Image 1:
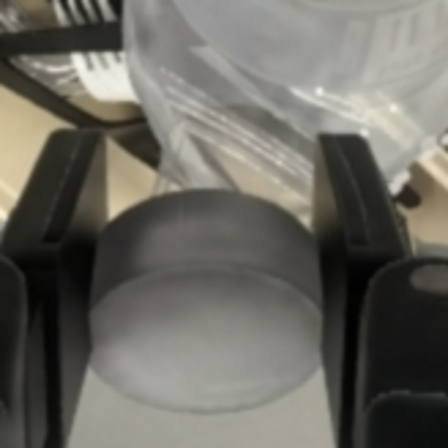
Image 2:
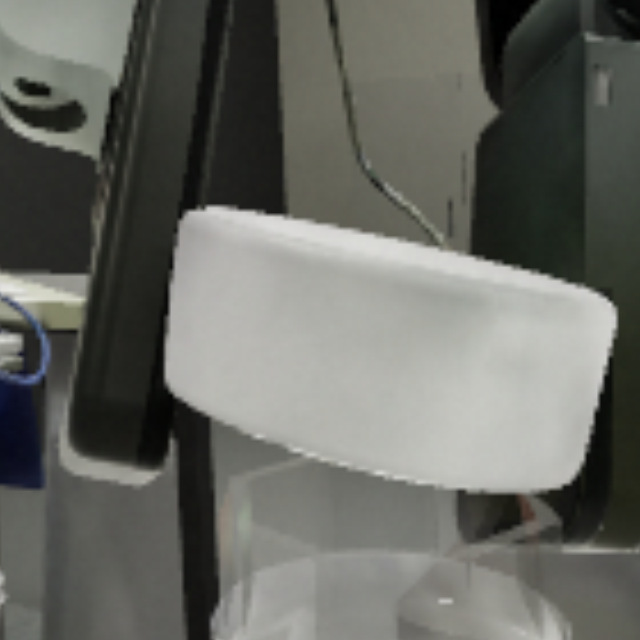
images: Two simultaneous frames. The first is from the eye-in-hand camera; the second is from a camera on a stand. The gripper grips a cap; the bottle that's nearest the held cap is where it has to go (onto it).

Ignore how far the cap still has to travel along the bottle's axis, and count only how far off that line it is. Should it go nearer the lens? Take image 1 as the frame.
Yes

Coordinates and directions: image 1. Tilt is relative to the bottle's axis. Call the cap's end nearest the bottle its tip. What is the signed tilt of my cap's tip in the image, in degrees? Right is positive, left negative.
-15°

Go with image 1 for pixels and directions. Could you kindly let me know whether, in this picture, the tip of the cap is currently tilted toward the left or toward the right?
The tip is tilted toward the left.

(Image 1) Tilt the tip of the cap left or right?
Right

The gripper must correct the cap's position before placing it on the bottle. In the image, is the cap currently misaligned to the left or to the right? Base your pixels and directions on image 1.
To the left

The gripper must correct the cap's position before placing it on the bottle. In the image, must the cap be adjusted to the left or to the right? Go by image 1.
To the right
